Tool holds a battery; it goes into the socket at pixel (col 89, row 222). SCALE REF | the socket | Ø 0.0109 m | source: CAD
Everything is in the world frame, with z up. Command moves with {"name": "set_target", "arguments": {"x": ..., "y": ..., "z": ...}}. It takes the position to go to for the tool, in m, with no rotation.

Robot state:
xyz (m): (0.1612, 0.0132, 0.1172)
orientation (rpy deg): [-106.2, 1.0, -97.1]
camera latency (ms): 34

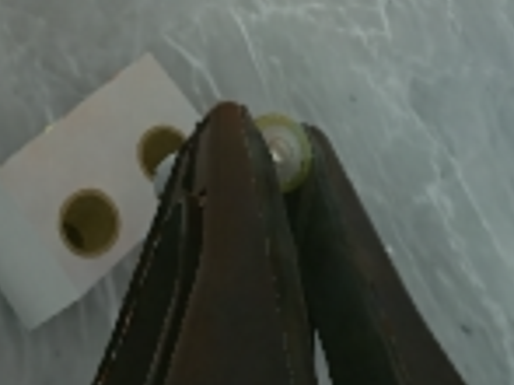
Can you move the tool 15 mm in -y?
{"name": "set_target", "arguments": {"x": 0.1612, "y": -0.0018, "z": 0.1172}}
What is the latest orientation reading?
[-106.2, 1.0, -97.1]
